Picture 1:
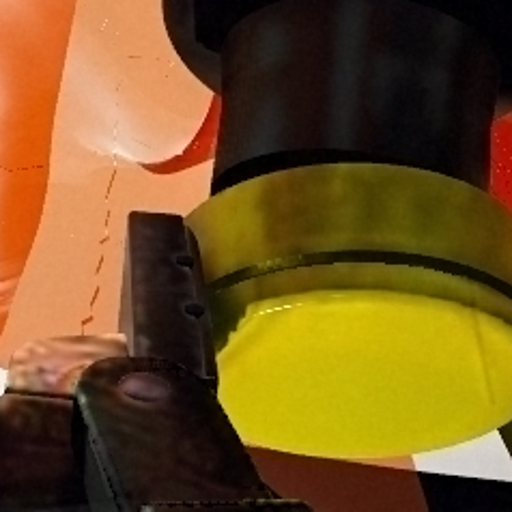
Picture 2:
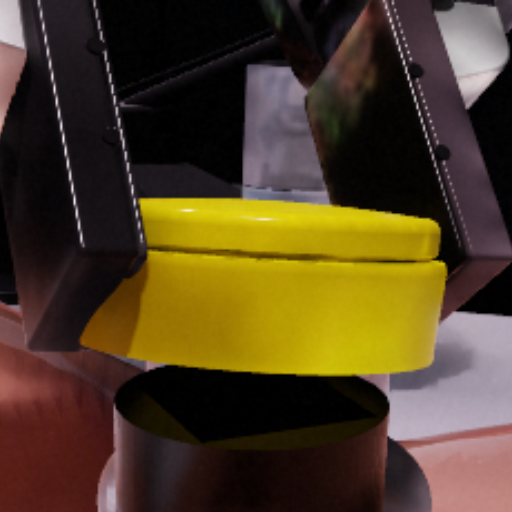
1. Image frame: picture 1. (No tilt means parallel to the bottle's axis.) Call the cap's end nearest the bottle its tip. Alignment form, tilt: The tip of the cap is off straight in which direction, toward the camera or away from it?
The tip is off straight by 7° away from the camera.

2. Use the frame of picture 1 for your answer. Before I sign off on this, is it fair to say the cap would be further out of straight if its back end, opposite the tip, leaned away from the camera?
No

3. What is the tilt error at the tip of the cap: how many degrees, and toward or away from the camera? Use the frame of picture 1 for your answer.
7° away from the camera

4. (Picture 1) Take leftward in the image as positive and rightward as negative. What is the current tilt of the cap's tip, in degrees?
8°

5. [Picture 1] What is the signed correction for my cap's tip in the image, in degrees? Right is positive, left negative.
8°
